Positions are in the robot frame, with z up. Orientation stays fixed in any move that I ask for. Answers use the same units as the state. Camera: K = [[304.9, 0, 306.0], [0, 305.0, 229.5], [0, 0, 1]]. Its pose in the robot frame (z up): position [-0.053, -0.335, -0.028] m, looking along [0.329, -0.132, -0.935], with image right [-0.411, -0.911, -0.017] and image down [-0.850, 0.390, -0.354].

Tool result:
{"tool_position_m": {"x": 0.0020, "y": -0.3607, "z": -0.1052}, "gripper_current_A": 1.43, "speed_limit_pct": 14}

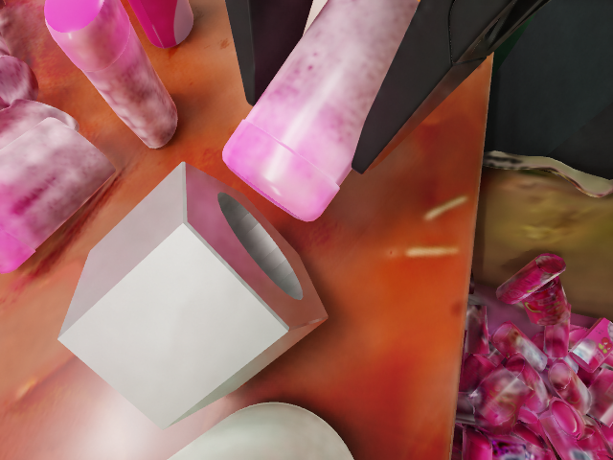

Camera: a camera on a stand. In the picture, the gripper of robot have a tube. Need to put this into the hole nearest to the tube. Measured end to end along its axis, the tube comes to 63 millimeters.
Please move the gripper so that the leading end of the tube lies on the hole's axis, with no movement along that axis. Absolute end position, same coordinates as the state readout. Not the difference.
{"x": -0.0098, "y": -0.3629, "z": -0.1048}
